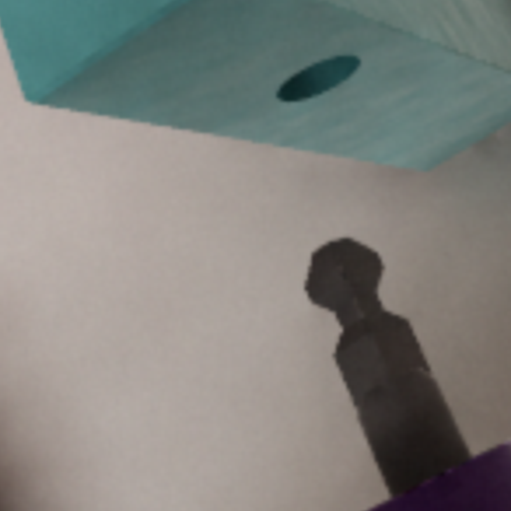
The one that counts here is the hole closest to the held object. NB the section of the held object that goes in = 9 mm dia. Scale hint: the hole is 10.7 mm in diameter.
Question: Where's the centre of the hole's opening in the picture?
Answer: [318, 78]
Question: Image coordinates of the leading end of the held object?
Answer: [329, 244]
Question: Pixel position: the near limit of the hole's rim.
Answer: [313, 64]
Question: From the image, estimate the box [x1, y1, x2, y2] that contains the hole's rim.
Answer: [276, 55, 360, 101]
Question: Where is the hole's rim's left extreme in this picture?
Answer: [277, 97]
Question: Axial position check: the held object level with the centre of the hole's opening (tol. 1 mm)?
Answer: no
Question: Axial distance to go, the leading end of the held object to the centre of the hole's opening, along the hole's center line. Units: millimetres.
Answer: 20 mm
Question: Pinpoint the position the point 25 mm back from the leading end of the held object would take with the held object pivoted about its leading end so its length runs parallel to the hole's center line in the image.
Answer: [429, 478]
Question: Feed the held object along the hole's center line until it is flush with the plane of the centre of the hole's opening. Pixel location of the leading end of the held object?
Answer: [259, 78]
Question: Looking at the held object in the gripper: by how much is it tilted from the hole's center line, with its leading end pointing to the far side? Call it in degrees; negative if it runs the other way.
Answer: -3
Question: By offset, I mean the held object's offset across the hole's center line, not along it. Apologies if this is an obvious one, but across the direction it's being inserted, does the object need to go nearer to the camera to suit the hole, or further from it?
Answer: further
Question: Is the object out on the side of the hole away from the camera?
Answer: No
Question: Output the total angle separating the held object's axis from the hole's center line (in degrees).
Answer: 3°
